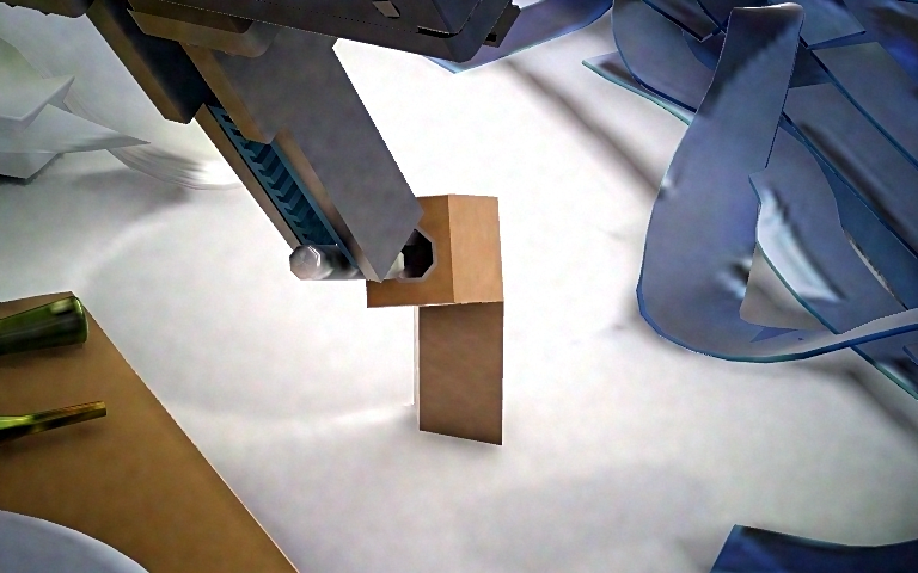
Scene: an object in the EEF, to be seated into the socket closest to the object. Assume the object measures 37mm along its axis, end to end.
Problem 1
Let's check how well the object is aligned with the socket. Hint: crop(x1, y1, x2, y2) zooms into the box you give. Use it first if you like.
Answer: crop(330, 170, 480, 320)
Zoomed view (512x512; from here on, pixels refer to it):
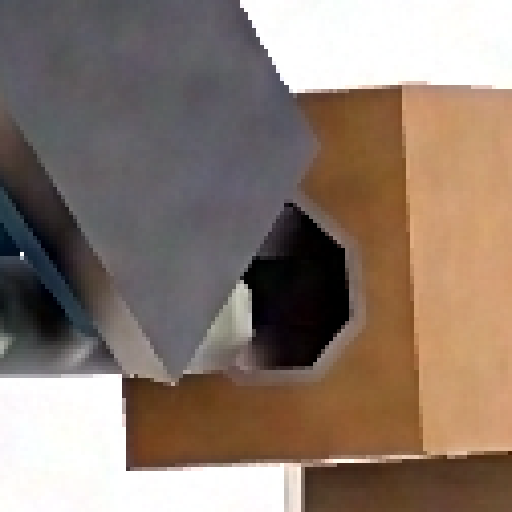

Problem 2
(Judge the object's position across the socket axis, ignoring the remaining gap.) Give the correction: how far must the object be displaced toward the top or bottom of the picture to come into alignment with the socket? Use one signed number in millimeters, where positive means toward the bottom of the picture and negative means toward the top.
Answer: -1.7 mm

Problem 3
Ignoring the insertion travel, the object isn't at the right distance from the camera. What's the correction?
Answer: Bring it closer to the camera.

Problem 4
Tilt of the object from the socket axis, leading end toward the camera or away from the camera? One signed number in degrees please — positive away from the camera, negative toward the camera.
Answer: -1.0
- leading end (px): (206, 316)
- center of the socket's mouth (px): (268, 286)
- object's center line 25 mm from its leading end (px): (13, 316)
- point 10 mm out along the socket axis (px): (197, 286)
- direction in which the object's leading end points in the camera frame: [0.40, -0.01, 0.91]

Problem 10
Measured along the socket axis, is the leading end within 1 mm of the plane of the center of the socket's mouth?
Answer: no
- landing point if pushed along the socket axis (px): (226, 316)
